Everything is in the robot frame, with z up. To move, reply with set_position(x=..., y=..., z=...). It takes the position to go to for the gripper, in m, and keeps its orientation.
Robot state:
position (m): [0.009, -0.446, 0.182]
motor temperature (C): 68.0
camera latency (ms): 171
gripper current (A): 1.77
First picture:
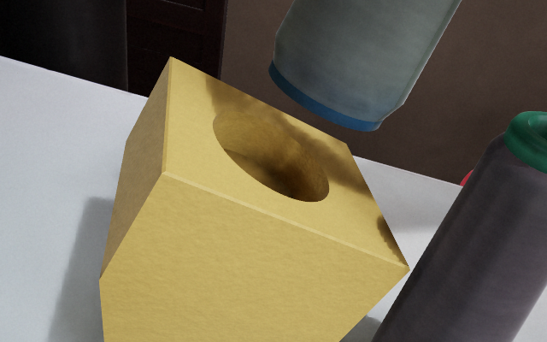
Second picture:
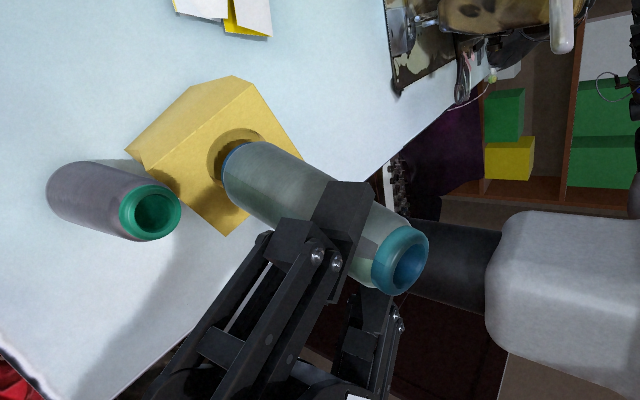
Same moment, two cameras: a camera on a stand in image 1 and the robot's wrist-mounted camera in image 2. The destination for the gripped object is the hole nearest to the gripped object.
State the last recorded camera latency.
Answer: 171 ms
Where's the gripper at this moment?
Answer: [0.009, -0.446, 0.182]
